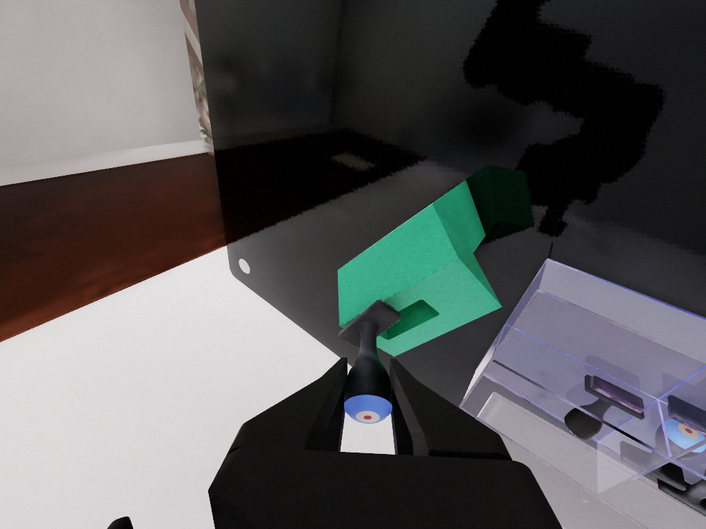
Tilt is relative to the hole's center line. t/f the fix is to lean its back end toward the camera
false
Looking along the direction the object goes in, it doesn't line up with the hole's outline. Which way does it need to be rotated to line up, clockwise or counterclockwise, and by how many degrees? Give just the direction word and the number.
clockwise 10.8
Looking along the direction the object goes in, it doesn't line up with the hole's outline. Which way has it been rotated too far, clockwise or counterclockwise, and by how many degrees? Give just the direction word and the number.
counterclockwise 10.8
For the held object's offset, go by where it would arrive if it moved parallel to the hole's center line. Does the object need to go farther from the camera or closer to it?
Farther from the camera, by 16 mm.
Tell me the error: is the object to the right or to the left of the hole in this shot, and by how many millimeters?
To the left, 21 millimeters
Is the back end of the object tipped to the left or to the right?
left
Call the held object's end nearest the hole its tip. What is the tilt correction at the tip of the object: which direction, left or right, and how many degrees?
Left, 5.1°
